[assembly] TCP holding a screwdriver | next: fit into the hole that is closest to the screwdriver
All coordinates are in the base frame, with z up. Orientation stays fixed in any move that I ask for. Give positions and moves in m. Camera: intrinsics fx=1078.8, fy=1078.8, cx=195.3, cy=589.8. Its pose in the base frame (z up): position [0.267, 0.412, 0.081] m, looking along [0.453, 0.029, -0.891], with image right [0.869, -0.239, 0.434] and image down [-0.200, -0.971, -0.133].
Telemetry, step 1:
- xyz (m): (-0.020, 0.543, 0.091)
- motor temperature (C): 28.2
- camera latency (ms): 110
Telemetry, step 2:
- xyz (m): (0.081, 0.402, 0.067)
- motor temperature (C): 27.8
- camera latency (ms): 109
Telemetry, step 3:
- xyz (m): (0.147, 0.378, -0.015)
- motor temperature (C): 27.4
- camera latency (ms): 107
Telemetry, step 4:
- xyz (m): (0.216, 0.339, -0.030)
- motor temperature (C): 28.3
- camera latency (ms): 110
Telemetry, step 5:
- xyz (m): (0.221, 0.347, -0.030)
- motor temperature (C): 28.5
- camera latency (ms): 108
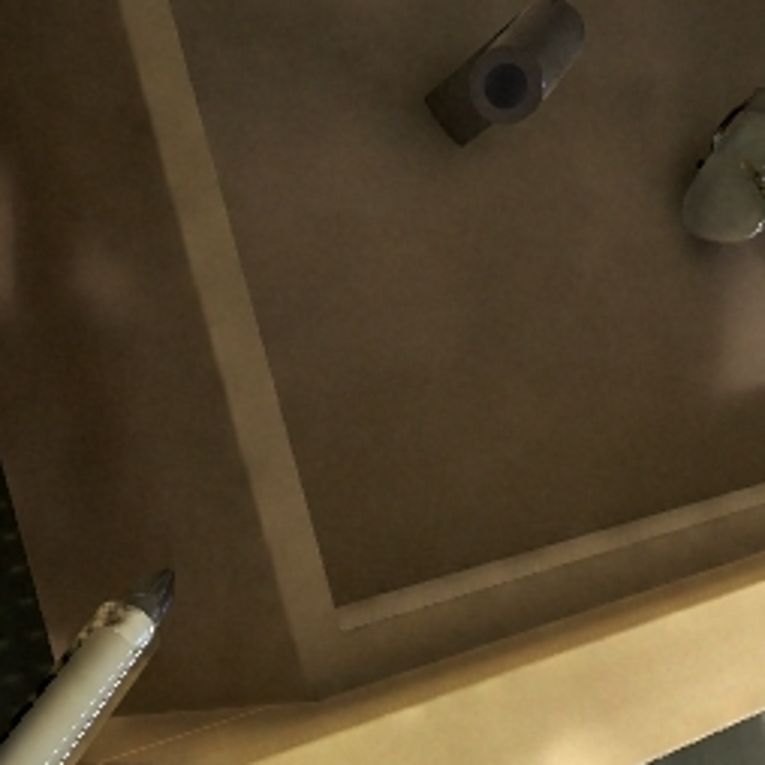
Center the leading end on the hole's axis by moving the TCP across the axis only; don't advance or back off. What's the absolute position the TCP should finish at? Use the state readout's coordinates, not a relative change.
(0.217, 0.356, -0.026)
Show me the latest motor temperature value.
28.5 C
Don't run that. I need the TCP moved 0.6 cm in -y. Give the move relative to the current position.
(0.000, -0.006, 0.000)
